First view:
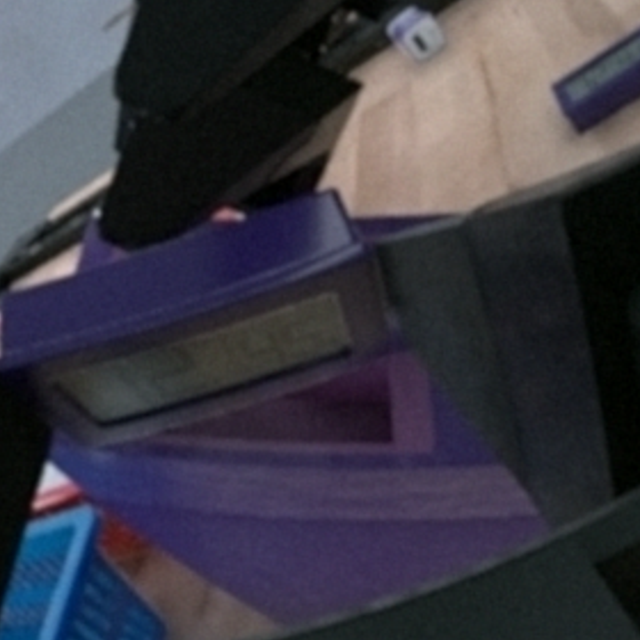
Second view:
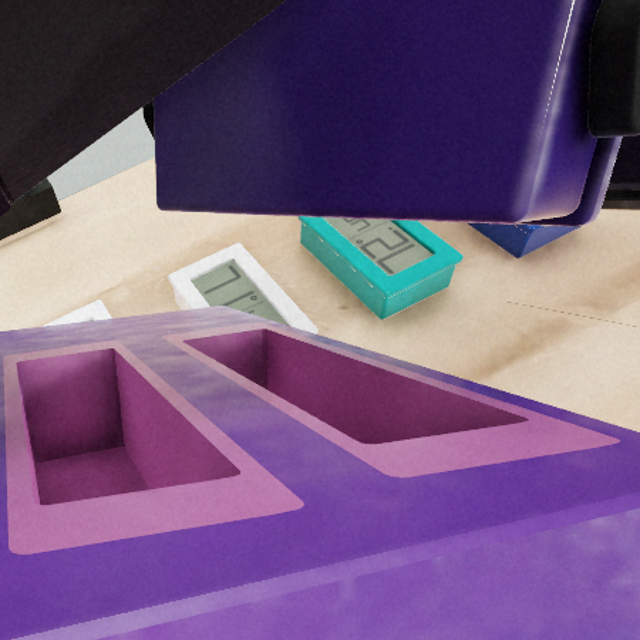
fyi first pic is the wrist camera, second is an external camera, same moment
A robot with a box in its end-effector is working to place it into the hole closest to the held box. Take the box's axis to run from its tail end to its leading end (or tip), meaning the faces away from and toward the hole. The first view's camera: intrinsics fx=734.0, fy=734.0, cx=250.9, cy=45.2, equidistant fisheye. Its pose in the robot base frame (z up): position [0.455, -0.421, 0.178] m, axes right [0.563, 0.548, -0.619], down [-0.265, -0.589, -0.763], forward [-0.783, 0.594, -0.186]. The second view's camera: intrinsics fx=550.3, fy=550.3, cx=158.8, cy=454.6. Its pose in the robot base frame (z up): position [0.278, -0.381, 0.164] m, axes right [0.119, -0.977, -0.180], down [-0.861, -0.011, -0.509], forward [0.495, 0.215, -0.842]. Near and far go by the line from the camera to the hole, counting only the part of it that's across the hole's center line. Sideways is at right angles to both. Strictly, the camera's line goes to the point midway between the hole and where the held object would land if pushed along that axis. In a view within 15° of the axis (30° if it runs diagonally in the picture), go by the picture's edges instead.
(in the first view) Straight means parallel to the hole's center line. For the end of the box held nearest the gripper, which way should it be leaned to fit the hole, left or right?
right
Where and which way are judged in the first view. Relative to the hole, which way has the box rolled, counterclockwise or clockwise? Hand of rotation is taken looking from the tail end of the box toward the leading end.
counterclockwise
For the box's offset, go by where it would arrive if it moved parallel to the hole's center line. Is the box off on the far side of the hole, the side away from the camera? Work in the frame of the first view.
No
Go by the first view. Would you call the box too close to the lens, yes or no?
Yes
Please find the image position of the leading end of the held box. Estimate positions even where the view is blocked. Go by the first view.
[226, 373]
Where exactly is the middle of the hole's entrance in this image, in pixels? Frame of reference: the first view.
[243, 399]
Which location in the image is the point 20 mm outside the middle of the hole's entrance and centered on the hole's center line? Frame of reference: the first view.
[223, 355]
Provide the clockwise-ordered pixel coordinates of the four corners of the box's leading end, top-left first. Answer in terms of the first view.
[73, 380], [367, 288], [395, 355], [81, 450]
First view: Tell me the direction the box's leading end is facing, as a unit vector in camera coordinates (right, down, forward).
[0.24, 0.75, 0.62]
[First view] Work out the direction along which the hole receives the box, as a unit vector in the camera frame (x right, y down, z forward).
[0.17, 0.77, 0.61]
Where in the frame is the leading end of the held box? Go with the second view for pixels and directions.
[321, 220]
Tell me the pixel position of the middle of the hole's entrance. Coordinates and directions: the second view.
[299, 367]
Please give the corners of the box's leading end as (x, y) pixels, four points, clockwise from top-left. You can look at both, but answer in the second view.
[152, 217], [221, 212], [598, 225], [528, 237]
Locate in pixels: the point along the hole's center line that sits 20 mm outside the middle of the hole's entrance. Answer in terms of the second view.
[302, 214]
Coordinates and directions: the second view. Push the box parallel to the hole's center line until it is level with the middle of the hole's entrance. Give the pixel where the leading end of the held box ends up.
[316, 362]
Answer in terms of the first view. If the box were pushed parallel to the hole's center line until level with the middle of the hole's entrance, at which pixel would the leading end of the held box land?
[245, 414]
